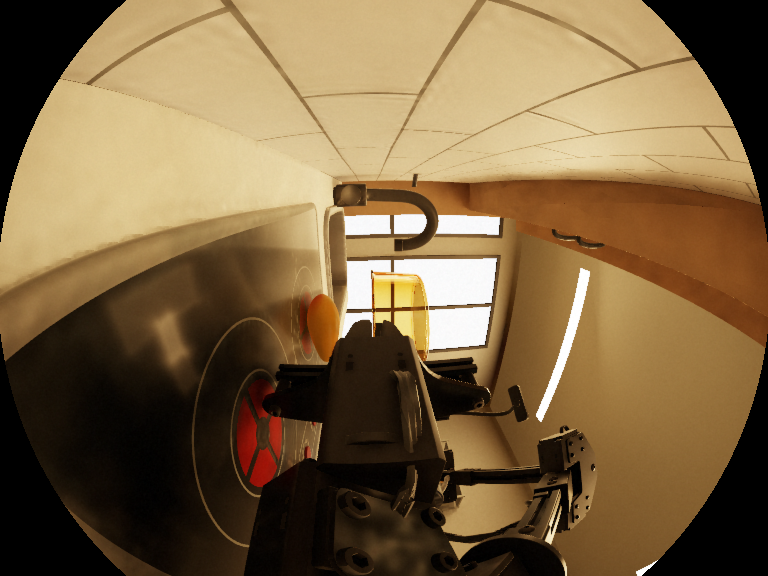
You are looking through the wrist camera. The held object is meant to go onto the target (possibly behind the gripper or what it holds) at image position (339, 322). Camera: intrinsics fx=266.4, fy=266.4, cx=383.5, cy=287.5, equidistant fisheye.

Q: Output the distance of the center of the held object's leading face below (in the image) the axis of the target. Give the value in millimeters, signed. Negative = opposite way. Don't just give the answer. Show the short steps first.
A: Leading end at (372, 323), target at (339, 322)
Gap along the axis ≈ 26.5 mm
Pushed straight on, it lands at (339, 324)
Its miss has a component of 2.2 px down in the image
Scale that way ≈ 1.26 px/mm
Offset = 2.2 / 1.26 = 1.7 mm
Answer: +1.7
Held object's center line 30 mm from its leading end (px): (410, 322)
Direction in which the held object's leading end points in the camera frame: [-1.00, 0.03, -0.05]
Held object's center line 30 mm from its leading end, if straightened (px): (410, 322)
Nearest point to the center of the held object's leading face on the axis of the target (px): (372, 321)
